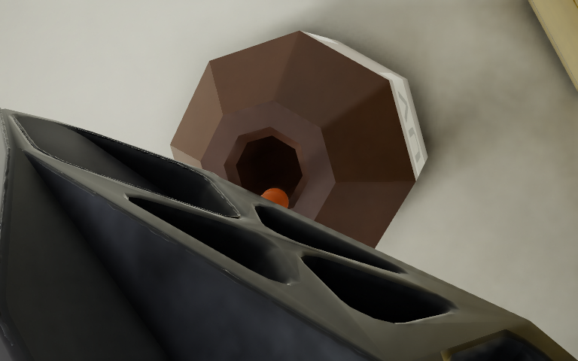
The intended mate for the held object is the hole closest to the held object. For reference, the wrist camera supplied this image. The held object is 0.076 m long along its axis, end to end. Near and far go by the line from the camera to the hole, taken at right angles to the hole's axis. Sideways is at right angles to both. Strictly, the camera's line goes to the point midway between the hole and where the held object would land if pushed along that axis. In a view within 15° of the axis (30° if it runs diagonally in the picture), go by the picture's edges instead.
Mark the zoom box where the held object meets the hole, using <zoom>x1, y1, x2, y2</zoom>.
<zoom>190, 90, 410, 310</zoom>
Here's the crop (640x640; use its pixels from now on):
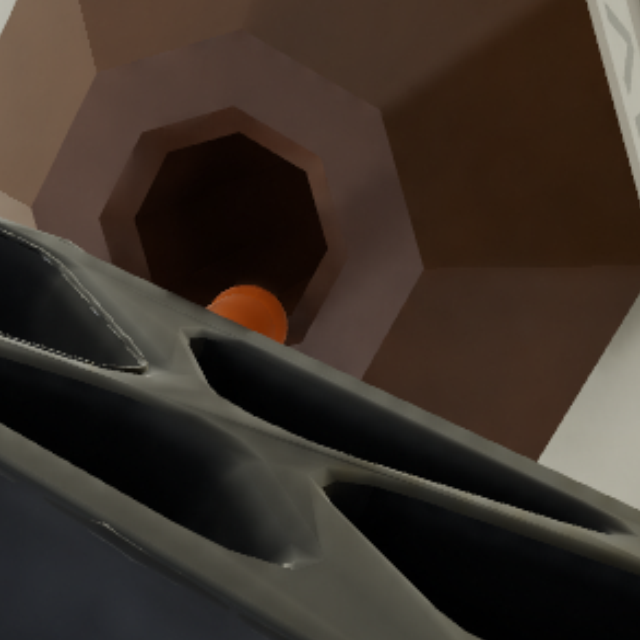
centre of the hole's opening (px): [221, 237]
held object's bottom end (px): [258, 318]
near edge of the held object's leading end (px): [289, 301]
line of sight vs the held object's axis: 20.5°
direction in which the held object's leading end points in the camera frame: [0.28, -0.16, 0.95]

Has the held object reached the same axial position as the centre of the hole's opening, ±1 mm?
yes
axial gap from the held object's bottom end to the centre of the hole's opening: 0.0006 m
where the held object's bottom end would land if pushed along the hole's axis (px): [261, 316]
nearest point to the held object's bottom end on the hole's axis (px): [218, 238]
